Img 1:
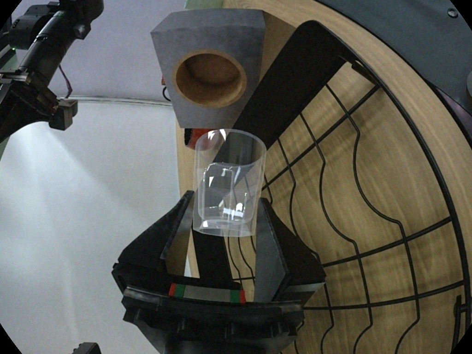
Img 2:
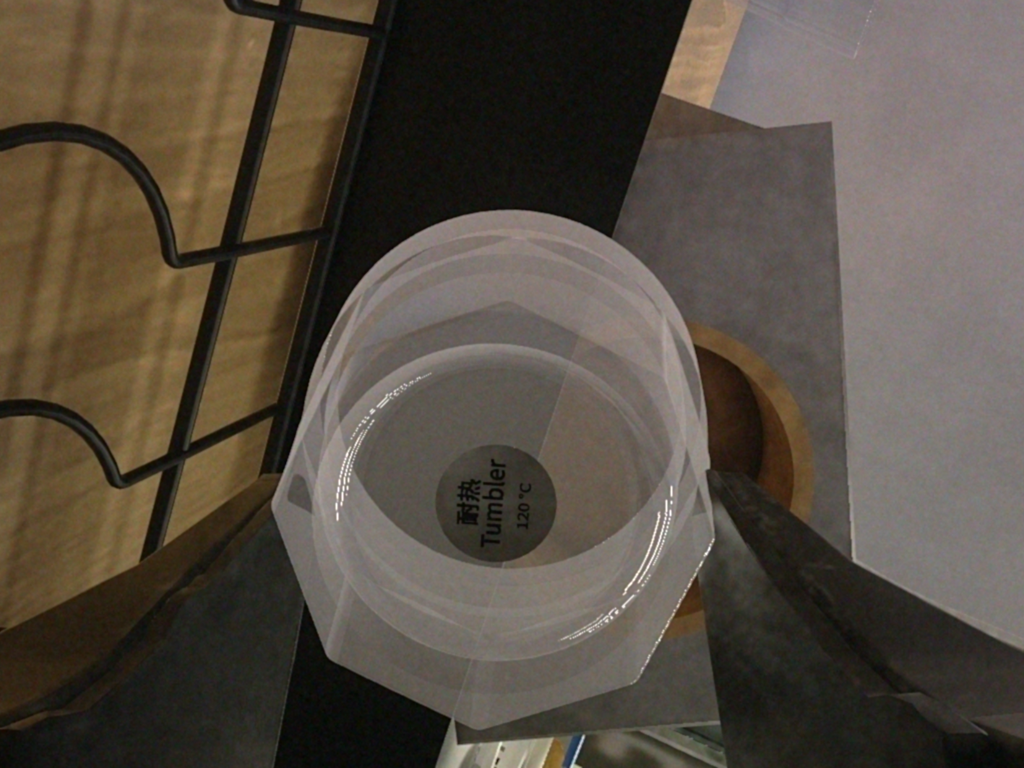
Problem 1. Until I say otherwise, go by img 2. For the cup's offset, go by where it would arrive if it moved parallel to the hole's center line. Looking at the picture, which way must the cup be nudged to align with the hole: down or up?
Down
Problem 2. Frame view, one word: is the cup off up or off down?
up
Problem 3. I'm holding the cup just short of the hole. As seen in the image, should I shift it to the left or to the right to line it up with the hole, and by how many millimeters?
To the right, 28.5 mm
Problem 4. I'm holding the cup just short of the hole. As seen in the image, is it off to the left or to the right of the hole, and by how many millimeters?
To the left, 28.5 mm
